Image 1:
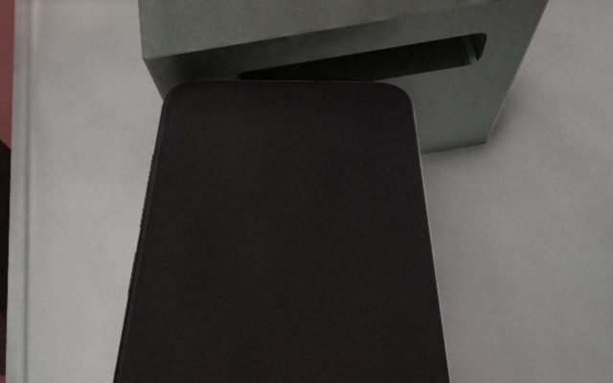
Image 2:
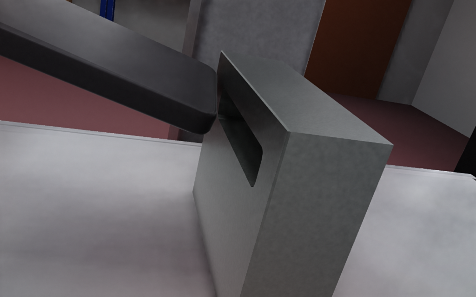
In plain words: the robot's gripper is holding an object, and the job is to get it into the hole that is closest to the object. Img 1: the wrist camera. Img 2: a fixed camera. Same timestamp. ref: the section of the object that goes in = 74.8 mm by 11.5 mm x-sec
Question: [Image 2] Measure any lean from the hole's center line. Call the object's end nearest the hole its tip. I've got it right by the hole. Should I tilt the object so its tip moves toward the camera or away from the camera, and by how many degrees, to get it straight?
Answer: Tip away from the camera, 3.5°

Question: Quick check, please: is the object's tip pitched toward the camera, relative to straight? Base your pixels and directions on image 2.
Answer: Yes

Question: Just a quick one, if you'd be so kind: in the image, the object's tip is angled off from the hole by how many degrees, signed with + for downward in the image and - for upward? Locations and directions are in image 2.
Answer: +15.0°

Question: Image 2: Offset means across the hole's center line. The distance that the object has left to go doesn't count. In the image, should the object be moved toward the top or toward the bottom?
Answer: Bottom

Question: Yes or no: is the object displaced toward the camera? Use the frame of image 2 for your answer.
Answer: No
